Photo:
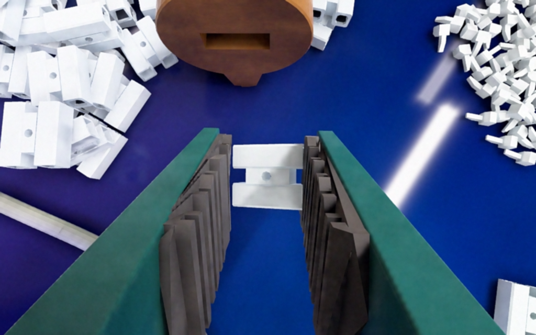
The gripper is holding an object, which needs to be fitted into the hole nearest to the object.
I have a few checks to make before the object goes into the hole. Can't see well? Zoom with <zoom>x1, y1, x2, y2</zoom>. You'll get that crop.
<zoom>120, 0, 430, 310</zoom>
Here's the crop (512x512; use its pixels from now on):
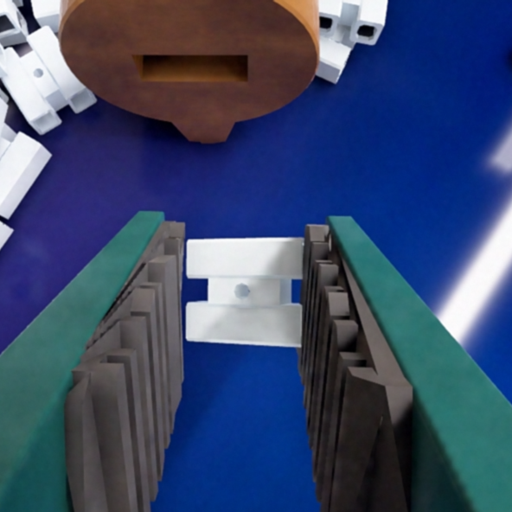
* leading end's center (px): (249, 240)
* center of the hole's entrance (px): (192, 68)
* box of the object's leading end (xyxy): [186, 237, 311, 242]
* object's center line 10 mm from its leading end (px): (249, 298)
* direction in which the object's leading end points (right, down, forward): [0.01, -1.00, 0.00]
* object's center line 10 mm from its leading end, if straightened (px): (249, 298)
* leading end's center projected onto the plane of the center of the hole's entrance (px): (250, 52)
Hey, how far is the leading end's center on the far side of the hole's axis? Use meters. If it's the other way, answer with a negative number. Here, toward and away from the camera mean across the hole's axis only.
-0.0060
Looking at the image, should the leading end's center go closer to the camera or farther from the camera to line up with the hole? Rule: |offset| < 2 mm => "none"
farther
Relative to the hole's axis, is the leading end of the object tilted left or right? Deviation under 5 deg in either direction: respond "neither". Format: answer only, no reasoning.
neither
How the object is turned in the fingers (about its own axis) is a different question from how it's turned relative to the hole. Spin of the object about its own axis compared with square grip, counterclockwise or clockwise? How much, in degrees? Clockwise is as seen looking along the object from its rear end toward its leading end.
20 deg counterclockwise
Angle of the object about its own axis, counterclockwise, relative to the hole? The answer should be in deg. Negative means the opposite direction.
19
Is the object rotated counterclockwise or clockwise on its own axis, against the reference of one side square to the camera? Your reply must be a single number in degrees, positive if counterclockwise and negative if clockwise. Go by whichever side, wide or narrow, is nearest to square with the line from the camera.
19
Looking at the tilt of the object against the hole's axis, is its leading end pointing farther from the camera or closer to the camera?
closer
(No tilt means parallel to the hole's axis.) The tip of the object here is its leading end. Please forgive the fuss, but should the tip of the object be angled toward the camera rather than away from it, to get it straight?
No
